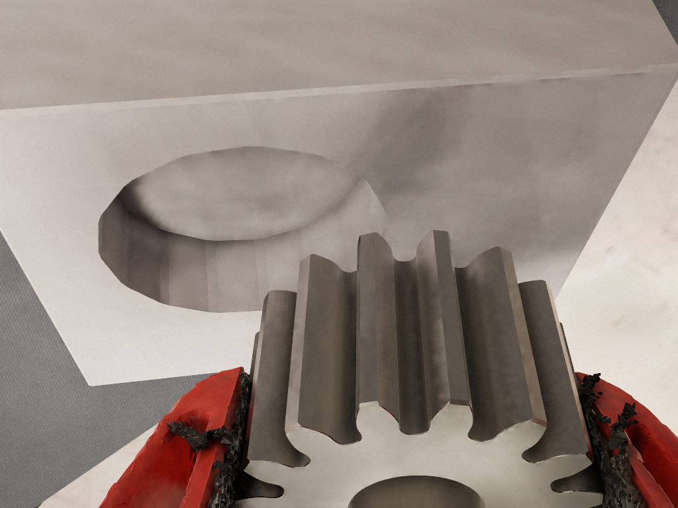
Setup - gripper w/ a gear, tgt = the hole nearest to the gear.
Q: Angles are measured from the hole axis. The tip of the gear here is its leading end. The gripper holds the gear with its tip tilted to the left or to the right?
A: The tip is tilted to the right.
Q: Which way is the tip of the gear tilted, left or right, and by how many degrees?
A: Right, 8 degrees
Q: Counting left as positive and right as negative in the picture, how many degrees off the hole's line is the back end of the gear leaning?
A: 8°
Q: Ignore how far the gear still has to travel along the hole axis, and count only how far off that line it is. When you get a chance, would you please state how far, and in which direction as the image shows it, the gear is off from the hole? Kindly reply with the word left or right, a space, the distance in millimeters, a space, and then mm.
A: right 21.0 mm
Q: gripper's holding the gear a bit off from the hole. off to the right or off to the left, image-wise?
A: to the right
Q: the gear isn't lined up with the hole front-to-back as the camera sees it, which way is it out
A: back, away from the camera
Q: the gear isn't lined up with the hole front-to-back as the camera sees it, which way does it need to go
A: forward, toward the camera
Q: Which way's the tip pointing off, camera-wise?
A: Away from the camera.
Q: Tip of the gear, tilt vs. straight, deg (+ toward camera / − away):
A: -15°
